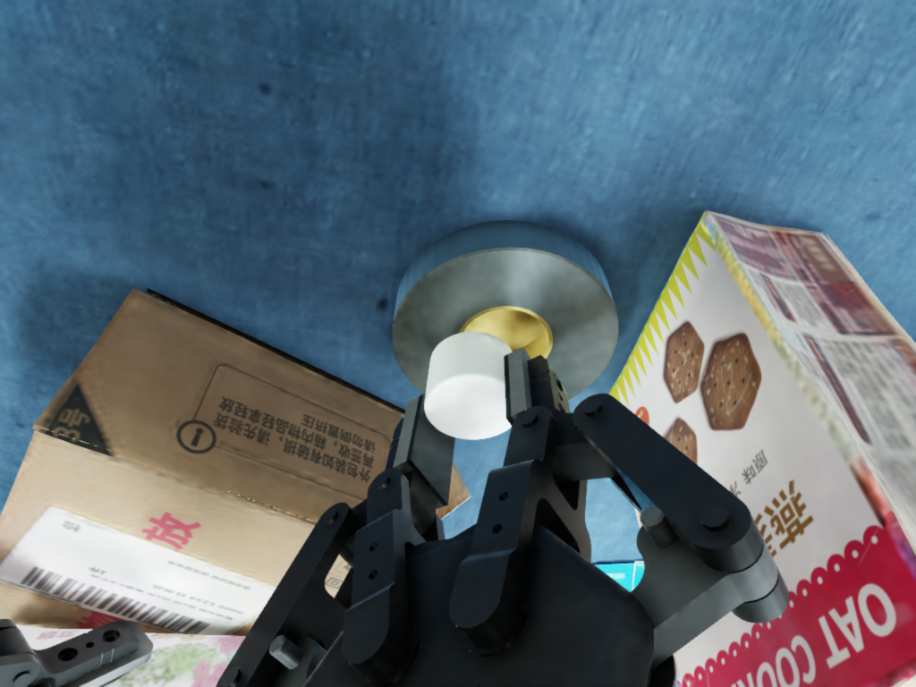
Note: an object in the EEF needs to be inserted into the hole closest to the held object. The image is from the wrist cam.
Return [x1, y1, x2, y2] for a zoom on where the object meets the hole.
[320, 190, 600, 470]
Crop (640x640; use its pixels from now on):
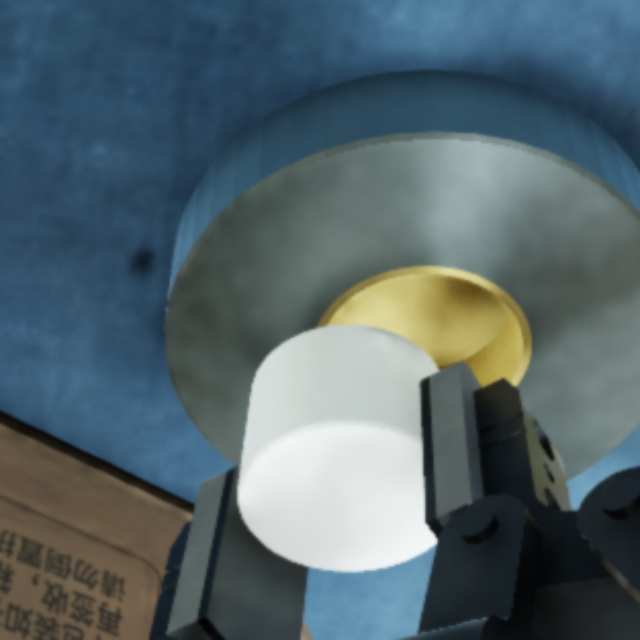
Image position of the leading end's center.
(347, 393)
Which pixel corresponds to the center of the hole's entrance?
(421, 352)
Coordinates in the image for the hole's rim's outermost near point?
(419, 273)
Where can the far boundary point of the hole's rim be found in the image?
(423, 423)
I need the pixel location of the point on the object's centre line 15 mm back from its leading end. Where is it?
(349, 462)
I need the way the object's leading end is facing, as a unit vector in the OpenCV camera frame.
[0.00, -0.68, 0.74]
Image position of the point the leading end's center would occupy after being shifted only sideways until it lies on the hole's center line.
(426, 409)
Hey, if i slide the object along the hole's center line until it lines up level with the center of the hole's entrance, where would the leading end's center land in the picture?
(346, 336)
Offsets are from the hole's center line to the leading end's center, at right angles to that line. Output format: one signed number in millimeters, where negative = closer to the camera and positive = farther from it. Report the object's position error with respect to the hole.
-4.4
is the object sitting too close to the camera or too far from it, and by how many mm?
too close to the camera, 4.4 mm
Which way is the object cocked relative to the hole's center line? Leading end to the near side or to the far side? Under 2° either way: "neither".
neither
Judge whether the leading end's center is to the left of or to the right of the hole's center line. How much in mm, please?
12.5 mm left
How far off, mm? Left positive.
12.5 mm
